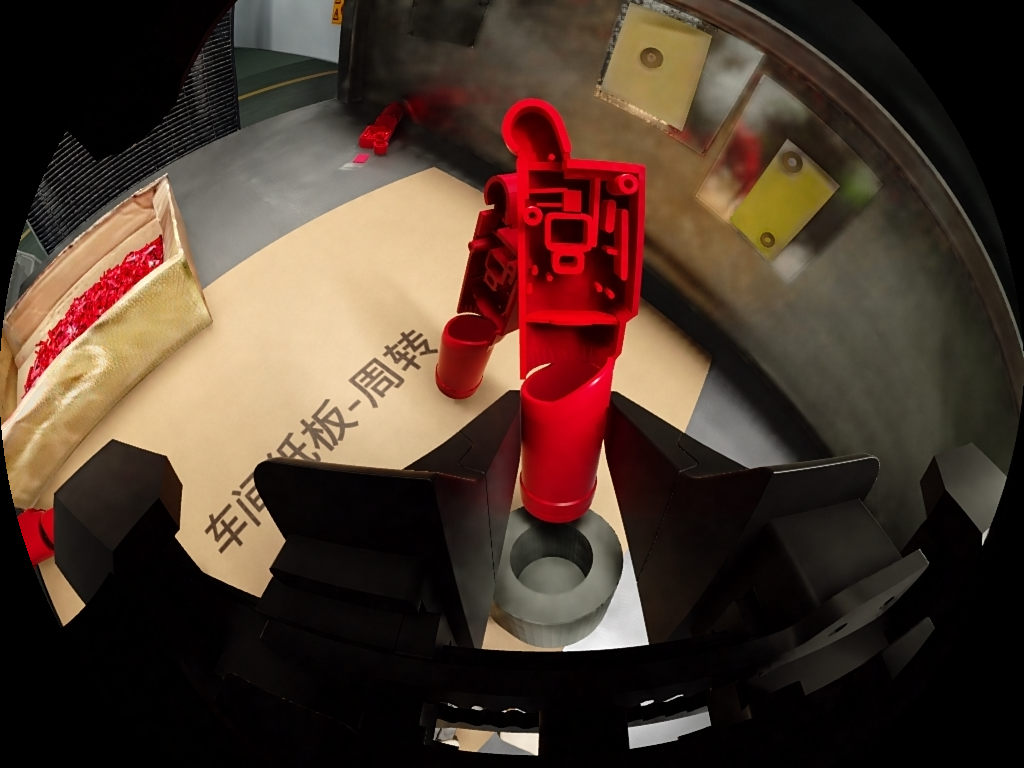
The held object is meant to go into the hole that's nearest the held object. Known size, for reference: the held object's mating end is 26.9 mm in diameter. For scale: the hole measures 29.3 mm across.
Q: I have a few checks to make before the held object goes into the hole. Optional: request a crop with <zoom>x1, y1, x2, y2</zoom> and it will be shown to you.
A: <zoom>150, 208, 710, 768</zoom>
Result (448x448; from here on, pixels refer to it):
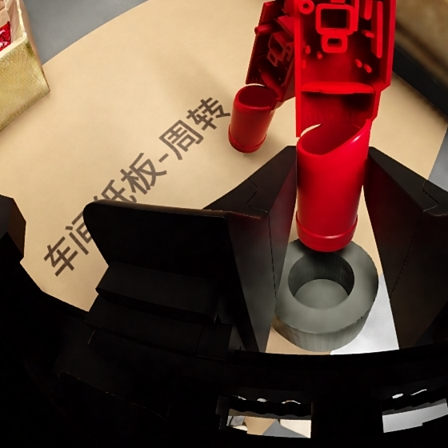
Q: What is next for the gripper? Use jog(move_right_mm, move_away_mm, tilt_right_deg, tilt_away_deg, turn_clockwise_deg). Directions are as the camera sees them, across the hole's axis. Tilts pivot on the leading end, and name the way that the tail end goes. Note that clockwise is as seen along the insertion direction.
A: jog(-1.9, -19.3, -4, -6, 0)
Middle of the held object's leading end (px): (325,230)
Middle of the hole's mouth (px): (321,278)
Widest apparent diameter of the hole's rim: 67 px
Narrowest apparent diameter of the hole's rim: 57 px
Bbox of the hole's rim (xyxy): [287, 251, 354, 308]
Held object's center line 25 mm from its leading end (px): (329,187)
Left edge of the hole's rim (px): (287,278)
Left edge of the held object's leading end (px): (296,229)
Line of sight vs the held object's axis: 43°
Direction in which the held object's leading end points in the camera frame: [0.02, 0.87, 0.49]
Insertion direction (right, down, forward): [0.09, 0.81, 0.57]
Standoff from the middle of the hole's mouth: 10.9 mm
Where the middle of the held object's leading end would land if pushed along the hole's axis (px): (325,243)
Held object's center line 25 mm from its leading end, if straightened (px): (325,192)
